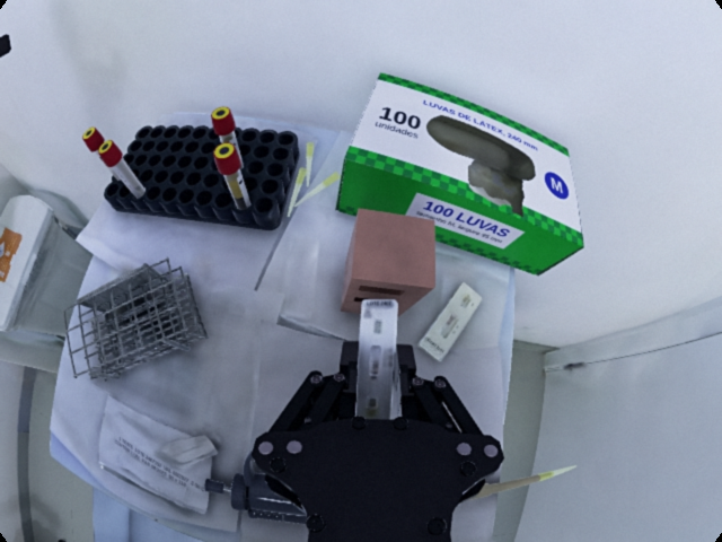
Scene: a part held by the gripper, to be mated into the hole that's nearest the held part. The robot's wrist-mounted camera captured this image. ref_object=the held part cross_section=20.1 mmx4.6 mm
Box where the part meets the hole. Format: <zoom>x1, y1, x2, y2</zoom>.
<zoom>270, 240, 460, 430</zoom>
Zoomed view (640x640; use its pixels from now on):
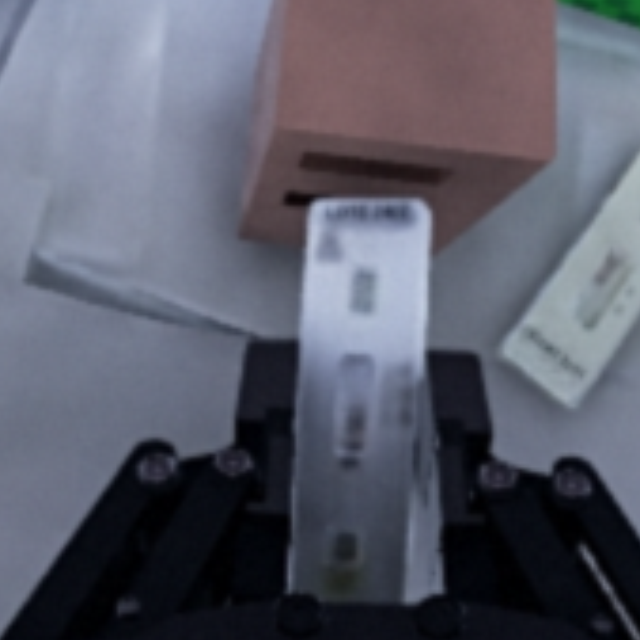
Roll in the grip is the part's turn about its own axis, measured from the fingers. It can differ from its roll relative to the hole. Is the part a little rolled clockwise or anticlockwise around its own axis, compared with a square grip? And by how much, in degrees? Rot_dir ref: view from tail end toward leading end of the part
15° anticlockwise
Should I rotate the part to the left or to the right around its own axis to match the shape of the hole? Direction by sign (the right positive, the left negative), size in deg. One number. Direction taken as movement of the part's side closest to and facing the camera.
22
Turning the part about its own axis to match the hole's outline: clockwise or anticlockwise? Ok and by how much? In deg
22° clockwise
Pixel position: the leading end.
(370, 202)
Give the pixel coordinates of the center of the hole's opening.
(375, 169)
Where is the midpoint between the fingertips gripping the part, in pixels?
(360, 374)
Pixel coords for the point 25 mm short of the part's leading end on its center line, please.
(360, 350)
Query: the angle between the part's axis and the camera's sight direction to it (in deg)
73
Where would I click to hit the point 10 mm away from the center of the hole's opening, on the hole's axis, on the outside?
(371, 226)
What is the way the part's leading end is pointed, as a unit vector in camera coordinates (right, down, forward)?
[0.08, -0.92, 0.38]
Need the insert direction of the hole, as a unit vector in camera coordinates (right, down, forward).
[0.09, -0.93, 0.35]
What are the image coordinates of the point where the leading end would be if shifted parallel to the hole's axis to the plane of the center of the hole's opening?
(372, 168)
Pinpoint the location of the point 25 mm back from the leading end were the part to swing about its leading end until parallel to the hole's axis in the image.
(359, 351)
